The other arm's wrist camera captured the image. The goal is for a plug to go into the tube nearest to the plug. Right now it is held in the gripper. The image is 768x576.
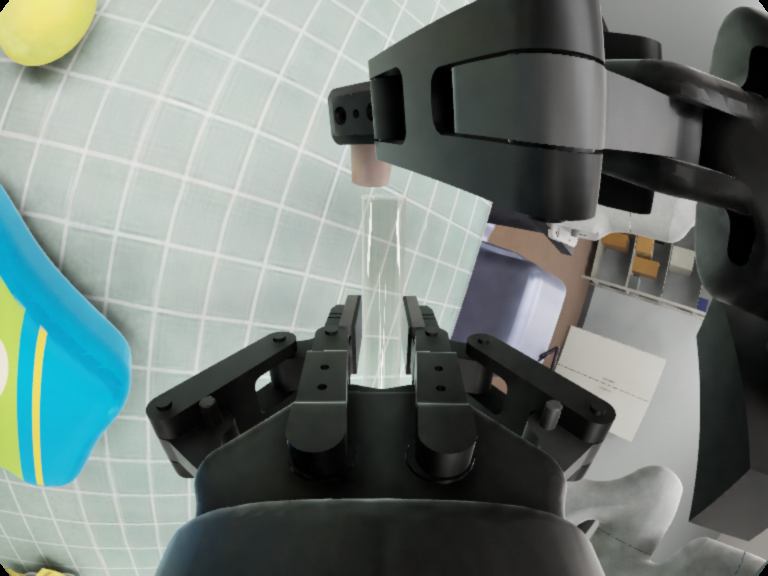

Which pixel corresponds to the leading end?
(370, 182)
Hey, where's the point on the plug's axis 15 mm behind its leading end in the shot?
(372, 147)
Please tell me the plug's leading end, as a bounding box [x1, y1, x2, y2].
[351, 178, 388, 187]
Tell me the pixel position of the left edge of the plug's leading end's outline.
(351, 181)
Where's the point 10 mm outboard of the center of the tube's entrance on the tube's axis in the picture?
(384, 172)
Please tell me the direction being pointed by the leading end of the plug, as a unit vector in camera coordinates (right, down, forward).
[-0.07, 0.84, 0.54]
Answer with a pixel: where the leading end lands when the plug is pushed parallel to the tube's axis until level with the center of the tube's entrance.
(370, 195)
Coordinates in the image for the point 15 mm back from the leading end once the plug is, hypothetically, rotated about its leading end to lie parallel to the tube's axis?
(370, 147)
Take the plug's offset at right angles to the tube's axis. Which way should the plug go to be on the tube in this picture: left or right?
right
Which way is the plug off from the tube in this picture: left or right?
left
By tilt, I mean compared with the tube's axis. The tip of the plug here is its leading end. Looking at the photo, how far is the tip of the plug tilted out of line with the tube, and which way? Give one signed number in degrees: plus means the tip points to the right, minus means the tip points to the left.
-3°
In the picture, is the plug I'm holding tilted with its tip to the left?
Yes
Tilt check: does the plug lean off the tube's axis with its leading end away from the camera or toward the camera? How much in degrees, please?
Away, 13°
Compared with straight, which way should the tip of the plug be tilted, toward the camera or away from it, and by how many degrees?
Toward the camera, 13°
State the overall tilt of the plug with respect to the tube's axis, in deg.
14°
